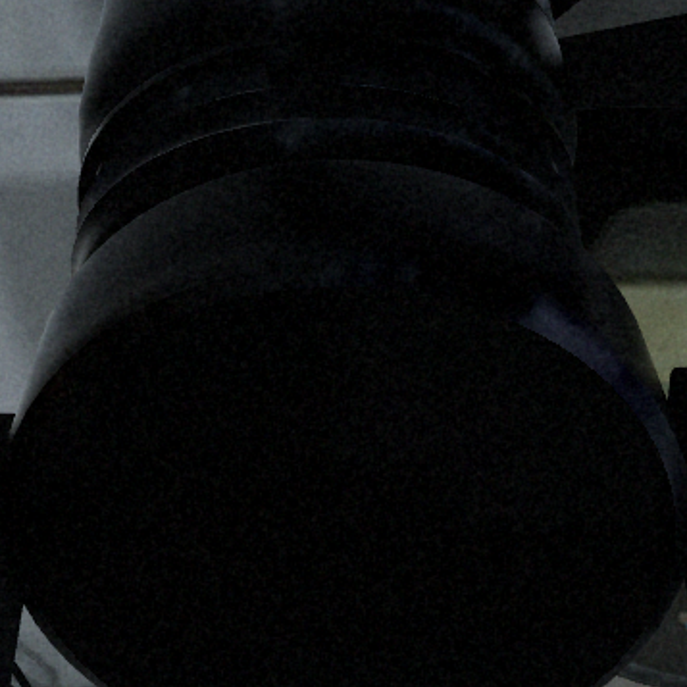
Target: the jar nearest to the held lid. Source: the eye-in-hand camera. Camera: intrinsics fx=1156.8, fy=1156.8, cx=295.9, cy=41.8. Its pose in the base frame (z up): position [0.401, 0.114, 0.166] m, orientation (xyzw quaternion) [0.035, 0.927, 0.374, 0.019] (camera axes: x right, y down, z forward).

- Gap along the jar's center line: 12.3 mm
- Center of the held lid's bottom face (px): [341, 421]
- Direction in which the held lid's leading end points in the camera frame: [0.02, -0.43, 0.90]
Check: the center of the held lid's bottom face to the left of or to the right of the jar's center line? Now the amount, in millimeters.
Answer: Right, 1.2 mm
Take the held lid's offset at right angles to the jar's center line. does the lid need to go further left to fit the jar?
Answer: yes
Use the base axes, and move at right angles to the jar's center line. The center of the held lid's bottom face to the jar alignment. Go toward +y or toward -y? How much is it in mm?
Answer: +y, 0.8 mm
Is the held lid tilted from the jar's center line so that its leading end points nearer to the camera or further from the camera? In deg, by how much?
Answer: Further, 18.7°
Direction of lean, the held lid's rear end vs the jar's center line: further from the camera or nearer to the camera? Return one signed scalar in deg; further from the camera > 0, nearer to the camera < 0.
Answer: -18.7
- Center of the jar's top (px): [328, 324]
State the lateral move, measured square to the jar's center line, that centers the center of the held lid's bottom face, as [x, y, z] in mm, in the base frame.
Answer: [1.3, 0.8, 0.0]
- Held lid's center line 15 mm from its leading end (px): [343, 537]
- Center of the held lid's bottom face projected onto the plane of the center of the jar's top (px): [339, 319]
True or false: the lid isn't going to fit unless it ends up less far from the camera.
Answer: False
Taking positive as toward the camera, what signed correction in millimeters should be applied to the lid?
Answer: -0.8 mm
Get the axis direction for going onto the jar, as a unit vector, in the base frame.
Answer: [0.00, 0.00, -1.00]
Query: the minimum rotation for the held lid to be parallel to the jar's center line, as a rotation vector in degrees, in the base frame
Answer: [-19, 1, 0]
